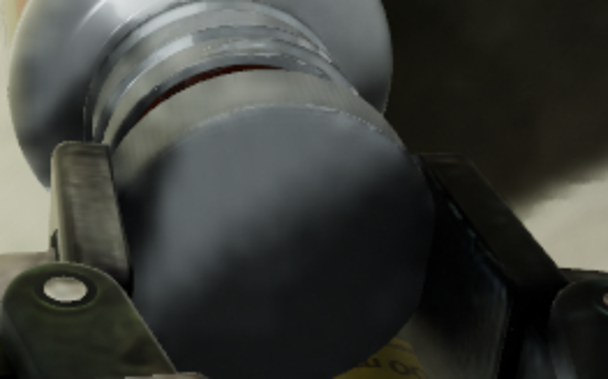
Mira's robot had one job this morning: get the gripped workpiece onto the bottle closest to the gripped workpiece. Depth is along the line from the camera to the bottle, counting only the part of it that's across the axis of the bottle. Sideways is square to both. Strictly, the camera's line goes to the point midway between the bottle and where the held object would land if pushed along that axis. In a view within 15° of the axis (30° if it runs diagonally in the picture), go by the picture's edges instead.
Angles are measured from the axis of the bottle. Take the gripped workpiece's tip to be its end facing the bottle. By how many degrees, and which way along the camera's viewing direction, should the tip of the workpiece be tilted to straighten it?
3.1° toward the camera
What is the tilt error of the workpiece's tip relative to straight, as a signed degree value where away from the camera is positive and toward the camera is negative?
+3.1°
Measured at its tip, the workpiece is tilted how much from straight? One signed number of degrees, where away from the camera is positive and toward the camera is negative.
+3.1°
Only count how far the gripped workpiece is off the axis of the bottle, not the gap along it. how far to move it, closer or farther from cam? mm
closer, 1.7 mm
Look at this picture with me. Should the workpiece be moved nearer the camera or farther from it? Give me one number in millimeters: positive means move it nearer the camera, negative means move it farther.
+1.7 mm
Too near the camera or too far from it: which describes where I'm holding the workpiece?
Too far from it.
